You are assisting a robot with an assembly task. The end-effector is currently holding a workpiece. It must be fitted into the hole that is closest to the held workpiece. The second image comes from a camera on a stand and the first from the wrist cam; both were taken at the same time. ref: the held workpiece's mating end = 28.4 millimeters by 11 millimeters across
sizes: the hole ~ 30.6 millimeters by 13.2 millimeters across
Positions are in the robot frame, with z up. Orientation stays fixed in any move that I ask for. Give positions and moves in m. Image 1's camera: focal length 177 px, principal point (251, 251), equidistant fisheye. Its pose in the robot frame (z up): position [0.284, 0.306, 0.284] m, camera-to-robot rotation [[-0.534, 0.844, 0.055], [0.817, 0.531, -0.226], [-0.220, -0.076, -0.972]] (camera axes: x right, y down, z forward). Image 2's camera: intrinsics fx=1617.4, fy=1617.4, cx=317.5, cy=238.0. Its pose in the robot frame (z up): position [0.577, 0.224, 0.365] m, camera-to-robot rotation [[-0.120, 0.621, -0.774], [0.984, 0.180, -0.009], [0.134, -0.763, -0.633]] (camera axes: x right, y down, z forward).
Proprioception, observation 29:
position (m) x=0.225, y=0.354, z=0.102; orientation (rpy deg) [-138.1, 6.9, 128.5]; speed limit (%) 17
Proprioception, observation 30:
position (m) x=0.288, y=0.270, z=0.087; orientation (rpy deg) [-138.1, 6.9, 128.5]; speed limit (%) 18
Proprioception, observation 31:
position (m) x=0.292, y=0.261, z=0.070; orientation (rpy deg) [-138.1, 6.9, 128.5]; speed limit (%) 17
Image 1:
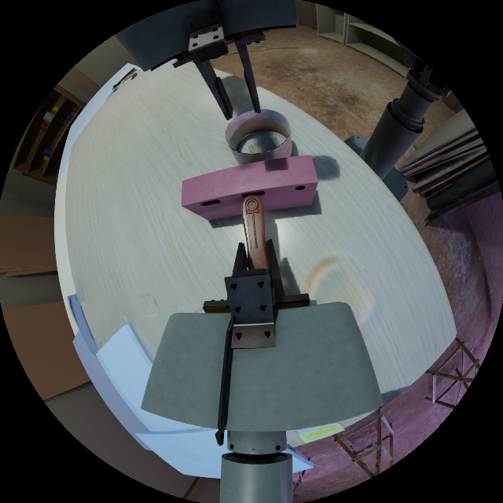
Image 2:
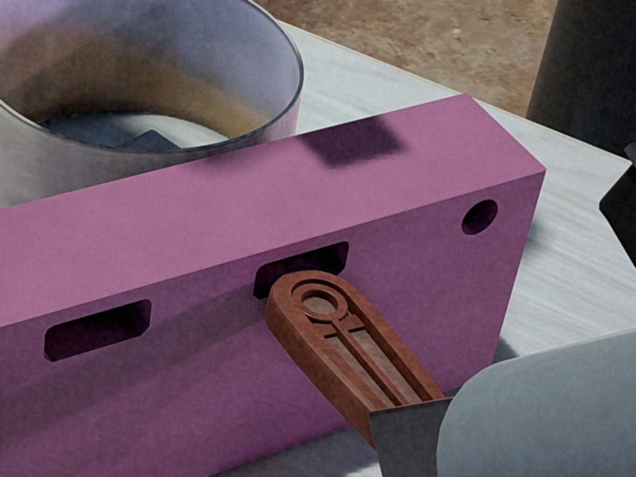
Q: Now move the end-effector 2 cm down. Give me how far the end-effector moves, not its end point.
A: x=0.000, y=0.000, z=-0.020

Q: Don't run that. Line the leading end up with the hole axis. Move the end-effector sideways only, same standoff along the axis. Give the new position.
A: x=0.290, y=0.264, z=0.073
